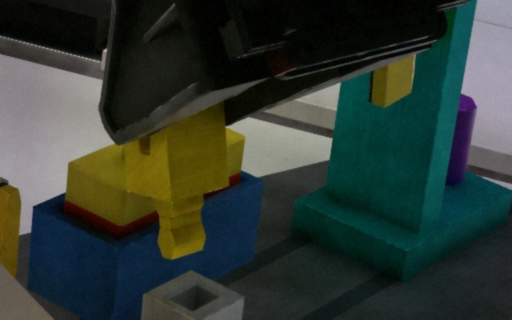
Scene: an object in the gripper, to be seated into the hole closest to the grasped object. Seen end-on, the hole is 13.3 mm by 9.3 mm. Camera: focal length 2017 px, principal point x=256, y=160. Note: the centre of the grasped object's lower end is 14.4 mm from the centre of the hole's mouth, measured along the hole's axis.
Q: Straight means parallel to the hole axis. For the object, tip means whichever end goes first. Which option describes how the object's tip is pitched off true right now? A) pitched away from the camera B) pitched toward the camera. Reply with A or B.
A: B
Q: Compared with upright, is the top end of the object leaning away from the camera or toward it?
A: away
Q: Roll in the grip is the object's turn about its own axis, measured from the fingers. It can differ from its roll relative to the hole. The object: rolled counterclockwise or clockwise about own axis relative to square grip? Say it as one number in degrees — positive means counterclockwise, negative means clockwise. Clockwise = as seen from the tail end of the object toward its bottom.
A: 0.0
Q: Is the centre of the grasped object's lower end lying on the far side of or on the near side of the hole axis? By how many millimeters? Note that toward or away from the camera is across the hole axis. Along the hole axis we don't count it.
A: 2.2 mm to the near side
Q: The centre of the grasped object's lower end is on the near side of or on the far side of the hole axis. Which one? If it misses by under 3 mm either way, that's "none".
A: none
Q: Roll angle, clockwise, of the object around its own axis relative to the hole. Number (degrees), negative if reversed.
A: 10.6
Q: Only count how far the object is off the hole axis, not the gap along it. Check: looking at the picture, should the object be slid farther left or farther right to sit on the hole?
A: Farther right
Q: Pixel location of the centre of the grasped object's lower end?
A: x=182, y=253
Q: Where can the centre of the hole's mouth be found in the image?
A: x=194, y=294
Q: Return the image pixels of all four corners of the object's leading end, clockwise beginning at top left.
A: x=160, y=257, x=192, y=247, x=204, y=250, x=172, y=260
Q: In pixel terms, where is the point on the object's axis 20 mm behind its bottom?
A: x=178, y=187
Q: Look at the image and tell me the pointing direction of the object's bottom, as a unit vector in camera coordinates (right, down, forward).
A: [0.06, 0.97, 0.26]
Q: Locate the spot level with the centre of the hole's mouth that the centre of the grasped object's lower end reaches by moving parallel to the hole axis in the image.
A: x=178, y=296
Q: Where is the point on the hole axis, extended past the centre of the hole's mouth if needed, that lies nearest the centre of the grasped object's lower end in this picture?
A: x=199, y=252
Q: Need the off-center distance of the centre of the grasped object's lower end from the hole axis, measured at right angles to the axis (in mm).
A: 5.2
